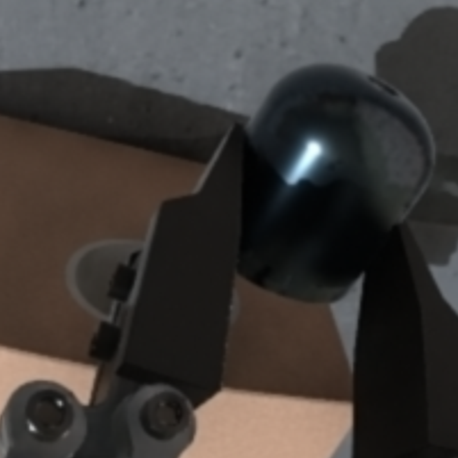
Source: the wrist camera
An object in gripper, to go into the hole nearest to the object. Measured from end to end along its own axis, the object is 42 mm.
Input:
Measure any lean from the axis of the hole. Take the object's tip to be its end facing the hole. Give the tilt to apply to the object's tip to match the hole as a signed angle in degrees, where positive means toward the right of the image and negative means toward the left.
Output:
+10.0°

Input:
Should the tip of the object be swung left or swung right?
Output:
It should be swung right.

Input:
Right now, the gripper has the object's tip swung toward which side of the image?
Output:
Left

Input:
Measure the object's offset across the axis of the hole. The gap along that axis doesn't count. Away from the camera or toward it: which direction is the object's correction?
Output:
Away from the camera.

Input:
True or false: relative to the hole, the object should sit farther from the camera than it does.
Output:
True

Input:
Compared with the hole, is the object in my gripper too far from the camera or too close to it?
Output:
It's too close to the camera.

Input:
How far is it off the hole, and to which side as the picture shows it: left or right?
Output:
23.5 mm to the right

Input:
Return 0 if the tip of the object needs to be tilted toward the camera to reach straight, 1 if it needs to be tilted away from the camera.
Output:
0

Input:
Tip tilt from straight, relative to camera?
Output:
1.8° away from the camera.

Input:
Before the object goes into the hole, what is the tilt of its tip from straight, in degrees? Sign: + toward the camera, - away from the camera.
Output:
-1.8°
